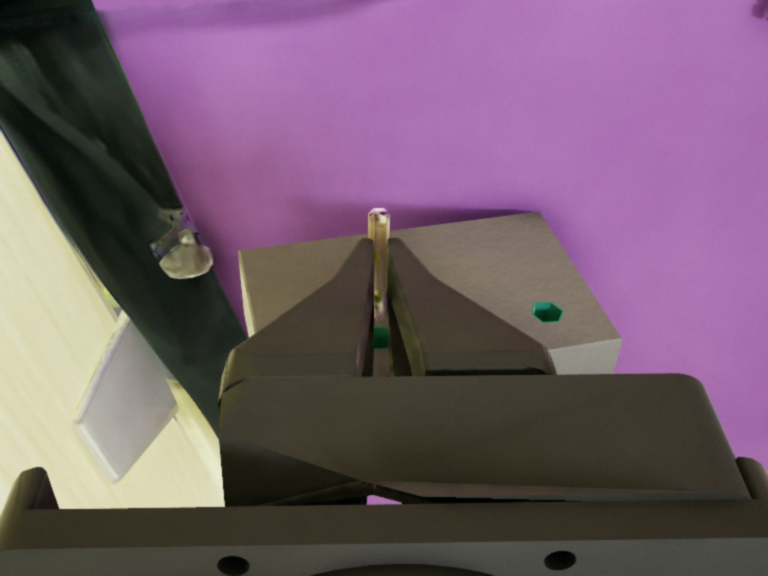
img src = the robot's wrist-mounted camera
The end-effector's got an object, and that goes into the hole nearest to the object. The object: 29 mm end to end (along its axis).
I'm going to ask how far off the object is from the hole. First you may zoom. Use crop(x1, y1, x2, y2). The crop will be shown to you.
crop(280, 190, 490, 400)
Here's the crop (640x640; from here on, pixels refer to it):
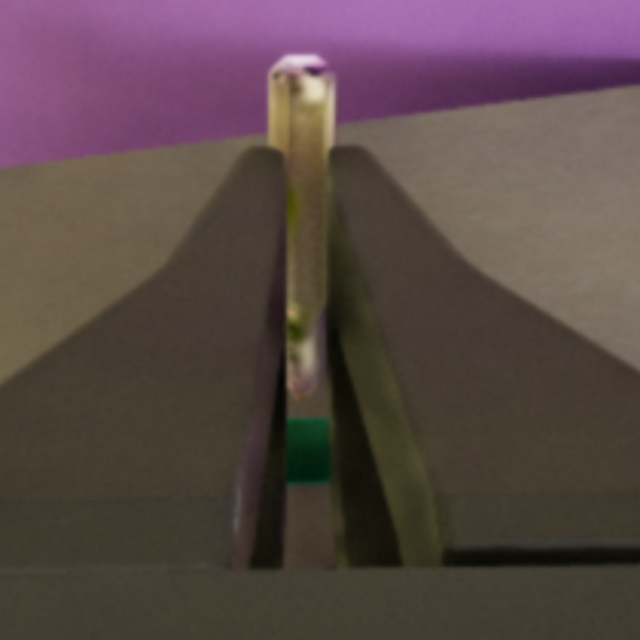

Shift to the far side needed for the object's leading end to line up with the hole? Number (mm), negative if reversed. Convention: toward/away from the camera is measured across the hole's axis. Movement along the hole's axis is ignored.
2

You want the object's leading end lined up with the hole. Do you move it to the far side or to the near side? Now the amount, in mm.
far side, 2 mm

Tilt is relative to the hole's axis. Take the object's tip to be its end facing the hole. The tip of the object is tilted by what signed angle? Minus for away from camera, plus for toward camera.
+7°

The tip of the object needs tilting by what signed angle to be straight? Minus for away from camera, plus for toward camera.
-7°

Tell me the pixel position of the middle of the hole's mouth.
[307, 450]

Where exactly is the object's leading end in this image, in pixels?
[301, 396]

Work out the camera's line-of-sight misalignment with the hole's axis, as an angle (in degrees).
46°

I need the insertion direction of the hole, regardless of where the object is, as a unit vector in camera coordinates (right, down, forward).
[-0.03, 0.76, 0.65]

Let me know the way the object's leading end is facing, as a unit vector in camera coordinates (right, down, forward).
[-0.01, 0.84, 0.55]

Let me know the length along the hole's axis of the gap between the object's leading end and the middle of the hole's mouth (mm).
8 mm

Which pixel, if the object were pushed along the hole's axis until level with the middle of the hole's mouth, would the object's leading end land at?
[299, 468]

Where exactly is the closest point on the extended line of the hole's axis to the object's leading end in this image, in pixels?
[309, 379]
